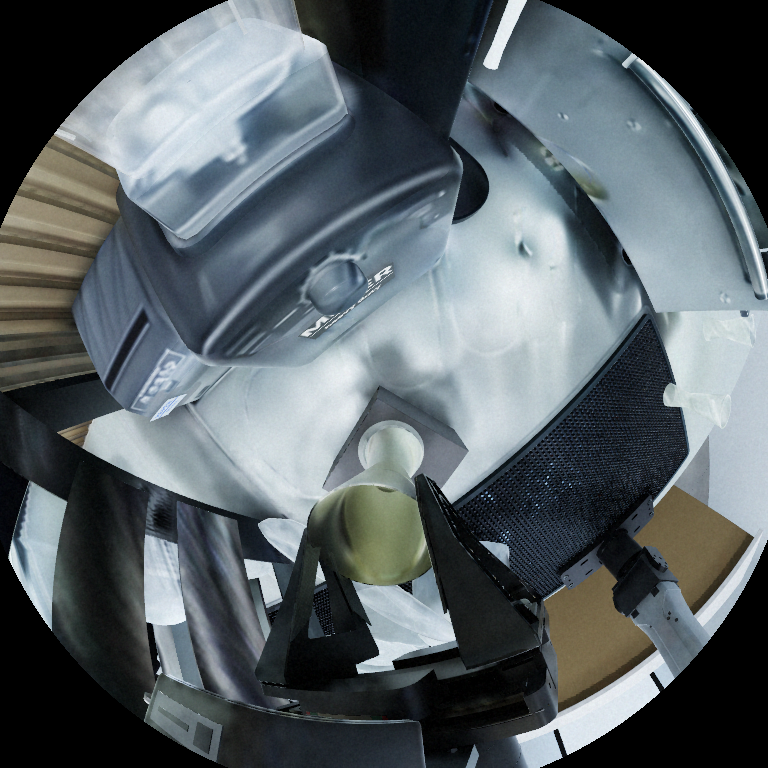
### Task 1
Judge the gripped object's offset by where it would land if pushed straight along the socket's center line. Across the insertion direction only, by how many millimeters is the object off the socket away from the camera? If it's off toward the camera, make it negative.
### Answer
-7 mm
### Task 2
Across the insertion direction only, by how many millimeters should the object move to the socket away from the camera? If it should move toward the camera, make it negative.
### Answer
+7 mm
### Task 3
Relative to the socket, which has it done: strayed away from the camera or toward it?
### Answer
toward
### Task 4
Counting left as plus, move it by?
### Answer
2 mm
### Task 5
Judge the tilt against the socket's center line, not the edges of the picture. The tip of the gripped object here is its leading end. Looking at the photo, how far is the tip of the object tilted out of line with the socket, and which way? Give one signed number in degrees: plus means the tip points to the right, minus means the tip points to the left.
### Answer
6°
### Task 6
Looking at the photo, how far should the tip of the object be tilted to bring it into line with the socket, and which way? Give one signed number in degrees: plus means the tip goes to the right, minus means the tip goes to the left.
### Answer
-6°
